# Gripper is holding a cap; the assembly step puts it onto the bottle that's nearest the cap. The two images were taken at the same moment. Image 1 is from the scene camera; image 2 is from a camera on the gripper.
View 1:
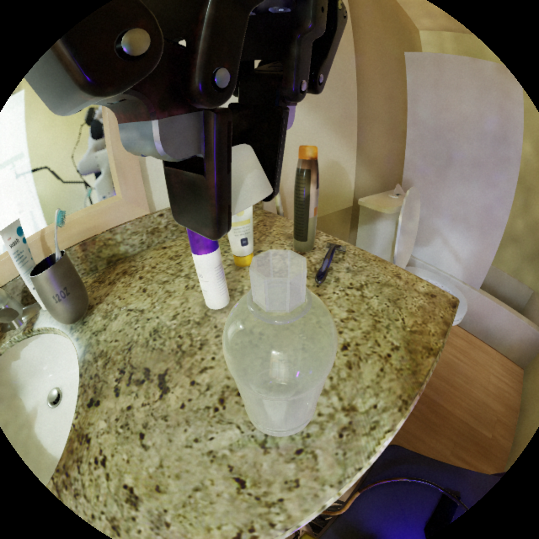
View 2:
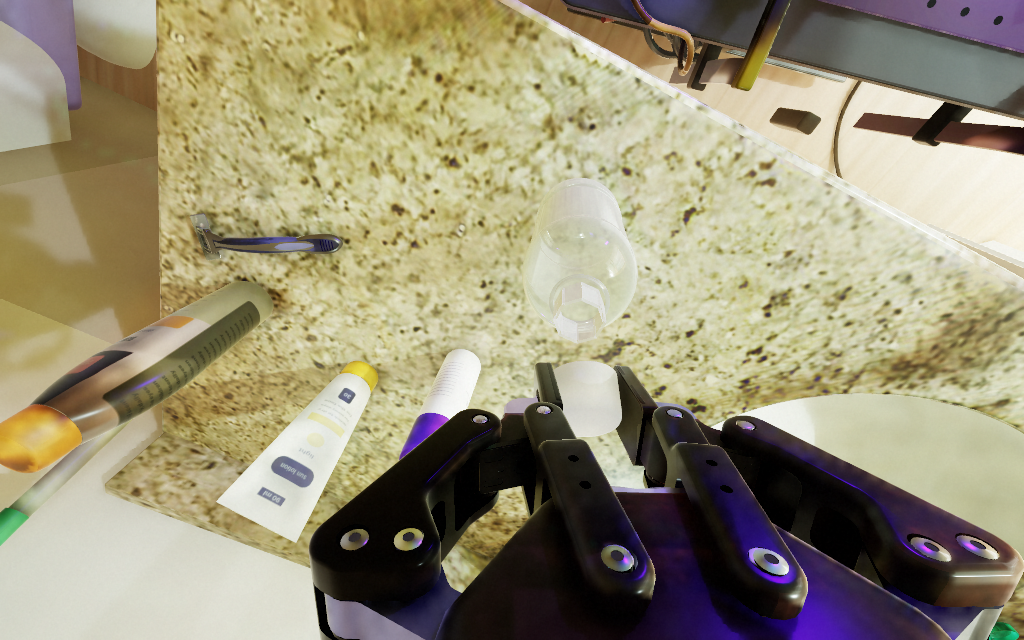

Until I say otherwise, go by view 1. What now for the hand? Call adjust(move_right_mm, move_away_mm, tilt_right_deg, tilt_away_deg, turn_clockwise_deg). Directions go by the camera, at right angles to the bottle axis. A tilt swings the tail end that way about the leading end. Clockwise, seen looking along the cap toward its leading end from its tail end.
adjust(13.4, -6.1, 21, -7, 0)
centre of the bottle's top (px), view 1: [278, 263]
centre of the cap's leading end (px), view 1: [237, 207]
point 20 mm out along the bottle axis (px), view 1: [276, 212]
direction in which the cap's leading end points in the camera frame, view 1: [0.40, 0.80, 0.44]
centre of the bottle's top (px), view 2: [579, 321]
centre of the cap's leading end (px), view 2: [582, 379]
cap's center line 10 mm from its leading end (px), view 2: [584, 401]
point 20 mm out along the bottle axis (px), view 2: [580, 347]
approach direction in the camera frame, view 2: [0.12, -0.50, 0.86]
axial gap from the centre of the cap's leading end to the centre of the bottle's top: 21.2 mm
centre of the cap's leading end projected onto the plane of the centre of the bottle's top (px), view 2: [581, 350]
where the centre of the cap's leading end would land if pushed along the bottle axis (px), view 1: [243, 257]
